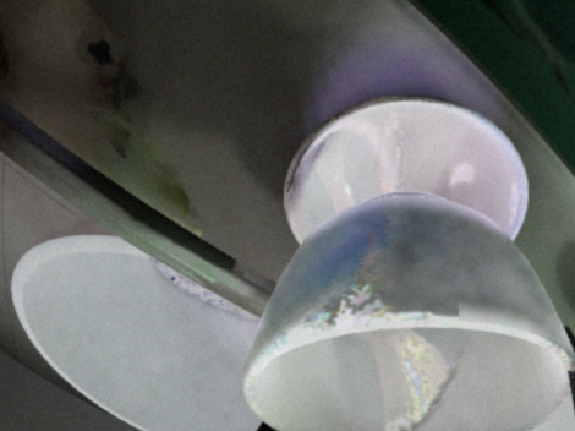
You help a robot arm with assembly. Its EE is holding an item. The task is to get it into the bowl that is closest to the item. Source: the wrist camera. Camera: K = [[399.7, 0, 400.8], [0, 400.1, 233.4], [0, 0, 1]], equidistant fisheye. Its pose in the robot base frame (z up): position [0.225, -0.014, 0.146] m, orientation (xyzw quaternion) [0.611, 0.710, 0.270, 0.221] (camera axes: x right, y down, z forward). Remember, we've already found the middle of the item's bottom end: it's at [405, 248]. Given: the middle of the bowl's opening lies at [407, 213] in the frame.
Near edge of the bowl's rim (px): [402, 103]
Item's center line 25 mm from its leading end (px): [408, 320]
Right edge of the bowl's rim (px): [521, 209]
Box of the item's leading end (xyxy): [332, 189, 477, 294]
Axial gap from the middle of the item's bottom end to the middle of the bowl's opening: 28.1 mm
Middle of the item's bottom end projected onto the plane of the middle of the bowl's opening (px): [403, 192]

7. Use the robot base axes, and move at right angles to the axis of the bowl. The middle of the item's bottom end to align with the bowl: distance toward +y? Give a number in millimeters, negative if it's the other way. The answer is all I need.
2.9

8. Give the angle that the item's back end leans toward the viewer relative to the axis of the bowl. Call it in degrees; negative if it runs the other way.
-1

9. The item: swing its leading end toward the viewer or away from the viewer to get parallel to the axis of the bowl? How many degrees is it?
Away, 1 degree

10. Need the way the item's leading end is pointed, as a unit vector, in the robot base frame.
[-0.02, -0.01, -1.00]

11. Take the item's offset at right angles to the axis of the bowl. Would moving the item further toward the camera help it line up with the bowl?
No

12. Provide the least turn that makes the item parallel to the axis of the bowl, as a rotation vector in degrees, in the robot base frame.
[1, -1, 0]

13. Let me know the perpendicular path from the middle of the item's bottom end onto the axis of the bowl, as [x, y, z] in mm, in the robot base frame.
[8.9, 2.9, 0.0]

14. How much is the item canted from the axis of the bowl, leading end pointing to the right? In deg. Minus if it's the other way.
0
